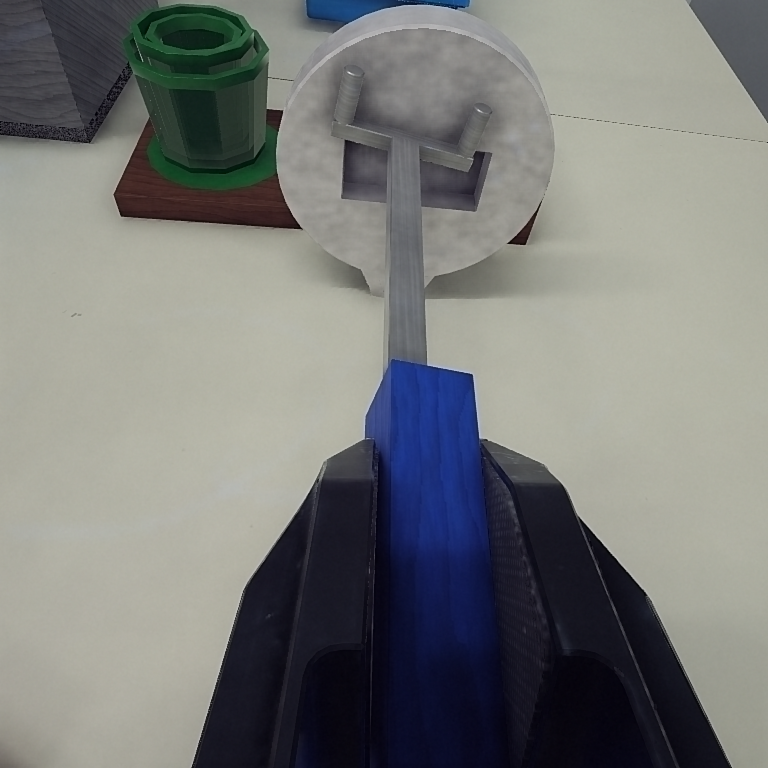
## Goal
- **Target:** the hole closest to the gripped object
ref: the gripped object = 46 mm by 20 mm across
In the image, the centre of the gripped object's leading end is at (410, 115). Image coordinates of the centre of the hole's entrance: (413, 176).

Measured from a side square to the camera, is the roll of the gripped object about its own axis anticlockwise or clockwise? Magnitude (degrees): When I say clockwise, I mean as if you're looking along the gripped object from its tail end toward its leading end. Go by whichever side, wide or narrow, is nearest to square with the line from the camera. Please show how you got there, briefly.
Across its leading end, its midline runs from (338, 95) to (478, 135)
Square to the camera, that would run from (337, 119) to (484, 112)
So it's rolled about 19° clockwise
=> clockwise, 19°

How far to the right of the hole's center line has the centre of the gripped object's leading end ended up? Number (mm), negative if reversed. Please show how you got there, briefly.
Leading end at (410, 115), hole at (413, 176)
Gap along the axis ≈ 1.8 mm
Pushed straight in, it lands at (410, 112)
Its miss has a component of 1.9 px to the left
Scale that way ≈ 3.04 px/mm
Offset = 1.9 / 3.04 = 0.6 mm
=> -0.6

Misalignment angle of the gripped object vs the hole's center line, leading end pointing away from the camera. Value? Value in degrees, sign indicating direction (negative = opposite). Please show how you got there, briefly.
Leading end at (410, 115)
50 mm back along its center line: (412, 215)
If it were straight, that would be at (413, 215)
The difference has a component of 0.3 px further from the camera
At about 3.24 px/mm, that's 0.3 / 3.24 = 0.1 mm
Its tail end leans asin(0.1 / 50) = 0° that way
=> 0

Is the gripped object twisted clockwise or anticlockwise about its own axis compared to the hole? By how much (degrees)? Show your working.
Across its leading end, its midline runs from (338, 95) to (478, 135)
Matched to the hole, that would run from (336, 107) to (482, 123)
So it's rolled about 10° clockwise
=> clockwise, 10°

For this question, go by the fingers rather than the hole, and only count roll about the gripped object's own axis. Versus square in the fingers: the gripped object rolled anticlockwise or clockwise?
clockwise

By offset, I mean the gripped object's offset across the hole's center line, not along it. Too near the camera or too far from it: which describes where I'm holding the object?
Too near the camera.

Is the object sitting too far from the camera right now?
No

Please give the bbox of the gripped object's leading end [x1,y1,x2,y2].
[331, 61, 491, 162]

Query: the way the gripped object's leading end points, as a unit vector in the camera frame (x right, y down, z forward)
[0.02, -0.80, 0.60]
